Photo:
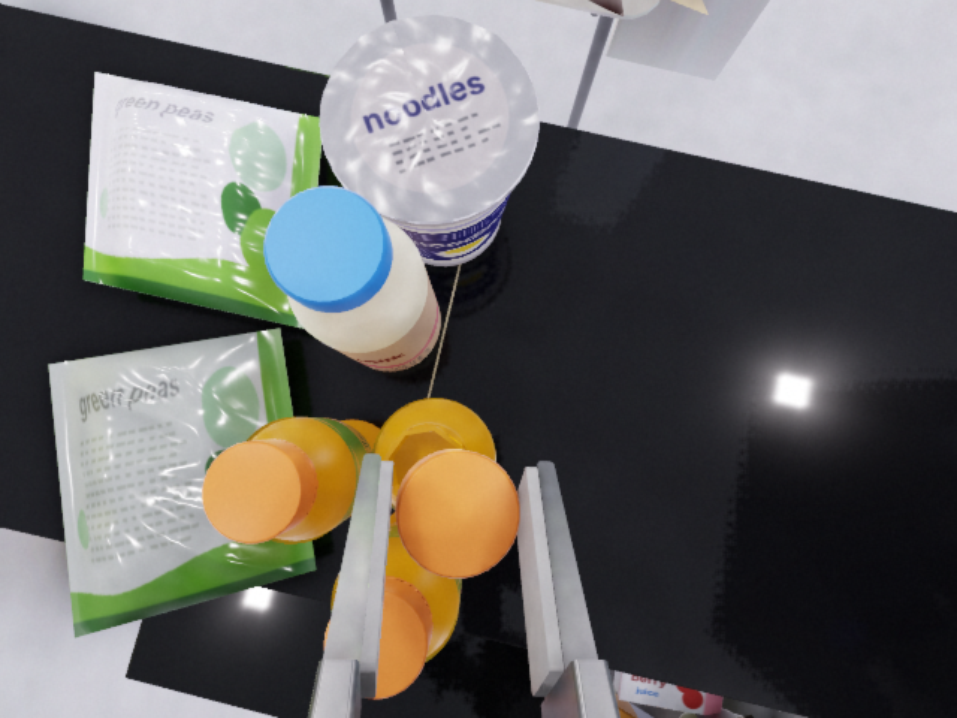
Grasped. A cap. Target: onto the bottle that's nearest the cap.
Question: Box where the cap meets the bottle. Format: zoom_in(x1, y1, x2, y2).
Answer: zoom_in(340, 360, 570, 590)
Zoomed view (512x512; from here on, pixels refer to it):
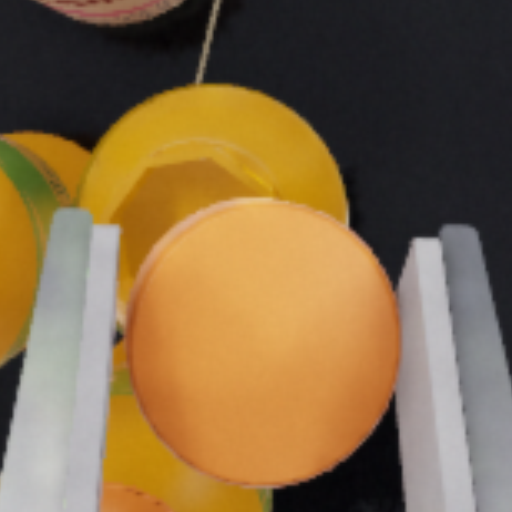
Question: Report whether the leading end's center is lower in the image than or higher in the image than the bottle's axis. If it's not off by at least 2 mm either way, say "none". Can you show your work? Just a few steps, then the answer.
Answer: Leading end at (252, 326), bottle at (189, 240)
Gap along the axis ≈ 19.3 mm
Pushed straight on, it lands at (258, 307)
Its miss has a component of 67.5 px toward the bottom of the picture
Scale that way ≈ 7.15 px/mm
Offset = 67.5 / 7.15 = 9.4 mm
=> Lower
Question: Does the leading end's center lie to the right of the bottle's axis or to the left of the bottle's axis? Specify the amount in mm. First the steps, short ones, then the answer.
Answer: Leading end at (252, 326), bottle at (189, 240)
Gap along the axis ≈ 19.3 mm
Pushed straight on, it lands at (258, 307)
Its miss has a component of 69.4 px to the right
Scale that way ≈ 6.97 px/mm
Offset = 69.4 / 6.97 = 10.0 mm
=> 10.0 mm right
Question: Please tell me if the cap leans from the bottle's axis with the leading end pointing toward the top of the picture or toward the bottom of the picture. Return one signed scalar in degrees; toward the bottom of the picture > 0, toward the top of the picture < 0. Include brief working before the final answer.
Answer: Leading end at (252, 326)
10 mm back along its center line: (260, 335)
If it were straight, that would be at (248, 338)
The difference has a component of 3.0 px toward the top of the picture
At about 8.58 px/mm, that's 3.0 / 8.58 = 0.3 mm
Its rear end leans asin(0.3 / 10) = 2° that way, so its leading end points toward the bottom of the picture
=> 2
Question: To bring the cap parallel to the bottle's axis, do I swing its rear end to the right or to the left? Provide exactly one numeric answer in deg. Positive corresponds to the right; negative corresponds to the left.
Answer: -8
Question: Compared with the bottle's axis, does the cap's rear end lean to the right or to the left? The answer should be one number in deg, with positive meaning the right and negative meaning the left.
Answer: 8
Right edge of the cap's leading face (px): (376, 324)
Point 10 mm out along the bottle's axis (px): (182, 245)
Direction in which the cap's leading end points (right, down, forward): [-0.14, 0.15, 0.98]
